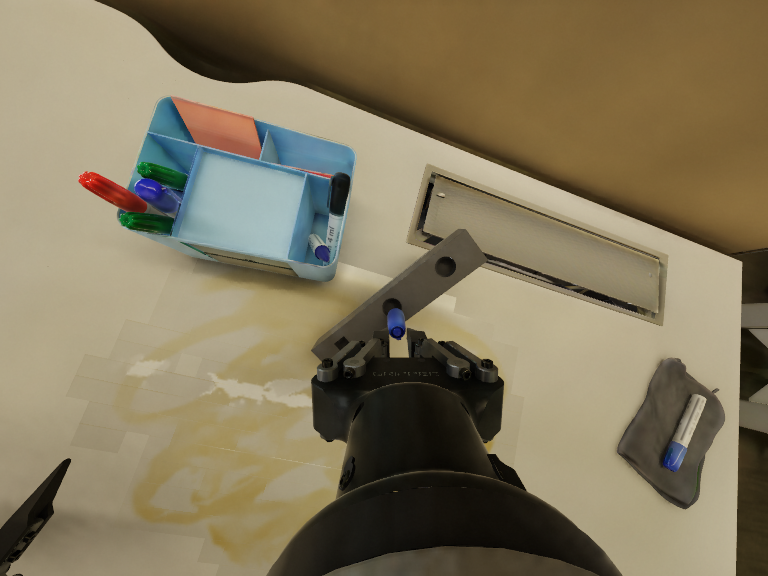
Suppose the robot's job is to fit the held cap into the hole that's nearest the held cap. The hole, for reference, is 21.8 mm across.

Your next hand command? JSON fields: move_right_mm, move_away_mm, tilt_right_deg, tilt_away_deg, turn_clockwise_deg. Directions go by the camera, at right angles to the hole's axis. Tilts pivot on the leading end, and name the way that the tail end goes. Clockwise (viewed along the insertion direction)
{"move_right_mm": -4.0, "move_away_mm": -8.6, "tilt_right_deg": -1, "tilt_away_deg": 0, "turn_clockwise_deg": 0}
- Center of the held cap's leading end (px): (395, 315)
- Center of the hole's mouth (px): (391, 307)
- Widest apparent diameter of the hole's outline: 20 px
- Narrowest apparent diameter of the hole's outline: 19 px
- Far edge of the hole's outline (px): (392, 317)
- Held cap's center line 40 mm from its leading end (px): (397, 331)
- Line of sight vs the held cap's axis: 21°
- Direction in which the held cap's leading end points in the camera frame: [0.01, -0.24, 0.97]
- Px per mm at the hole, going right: 0.9
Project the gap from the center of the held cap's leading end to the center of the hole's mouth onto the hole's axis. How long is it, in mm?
Hard to tell at this size: roughly 0 to 13 mm. A closer look would help.
